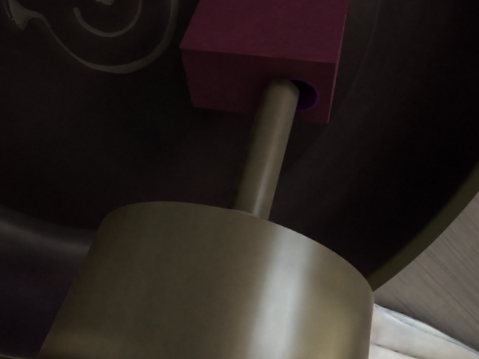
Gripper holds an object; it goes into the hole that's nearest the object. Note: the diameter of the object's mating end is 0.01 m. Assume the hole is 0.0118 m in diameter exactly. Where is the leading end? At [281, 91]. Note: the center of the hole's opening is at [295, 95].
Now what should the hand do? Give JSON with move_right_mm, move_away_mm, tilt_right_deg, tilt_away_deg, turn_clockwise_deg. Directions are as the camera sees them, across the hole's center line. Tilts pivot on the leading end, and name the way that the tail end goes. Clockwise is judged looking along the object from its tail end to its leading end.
{"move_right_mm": 4.1, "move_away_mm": 0.5, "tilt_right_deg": 1, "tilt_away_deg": -1, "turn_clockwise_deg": 0}

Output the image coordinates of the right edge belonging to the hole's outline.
[316, 99]

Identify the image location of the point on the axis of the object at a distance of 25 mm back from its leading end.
[261, 162]

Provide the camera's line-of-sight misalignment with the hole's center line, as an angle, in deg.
46.3

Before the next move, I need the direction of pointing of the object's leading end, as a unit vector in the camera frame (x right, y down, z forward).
[0.27, -0.82, 0.50]

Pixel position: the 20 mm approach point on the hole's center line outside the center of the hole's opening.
[282, 150]

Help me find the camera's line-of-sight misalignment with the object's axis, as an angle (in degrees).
46.8

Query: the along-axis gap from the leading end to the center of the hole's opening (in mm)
0.3

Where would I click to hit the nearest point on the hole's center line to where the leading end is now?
[295, 96]
